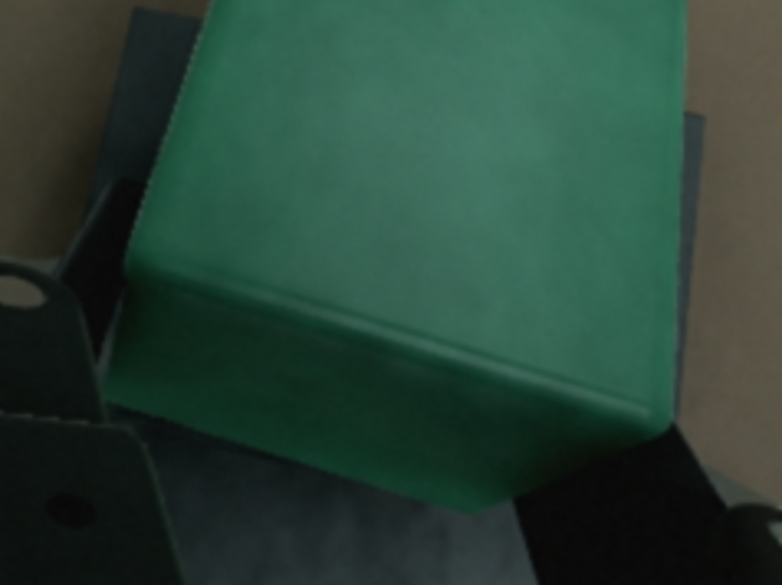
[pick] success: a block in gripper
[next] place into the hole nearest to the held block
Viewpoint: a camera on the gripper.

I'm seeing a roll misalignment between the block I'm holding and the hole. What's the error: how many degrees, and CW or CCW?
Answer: 5° CW
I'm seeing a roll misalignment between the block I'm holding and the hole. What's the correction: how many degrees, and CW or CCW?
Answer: 5° CCW
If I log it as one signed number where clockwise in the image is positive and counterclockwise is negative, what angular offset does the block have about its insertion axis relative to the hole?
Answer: 5°
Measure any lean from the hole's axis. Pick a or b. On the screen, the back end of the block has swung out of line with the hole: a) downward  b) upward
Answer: b
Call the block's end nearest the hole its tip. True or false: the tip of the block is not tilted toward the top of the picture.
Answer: True
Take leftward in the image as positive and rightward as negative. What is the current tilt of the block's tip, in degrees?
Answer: 11°
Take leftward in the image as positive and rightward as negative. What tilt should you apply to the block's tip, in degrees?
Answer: -11°
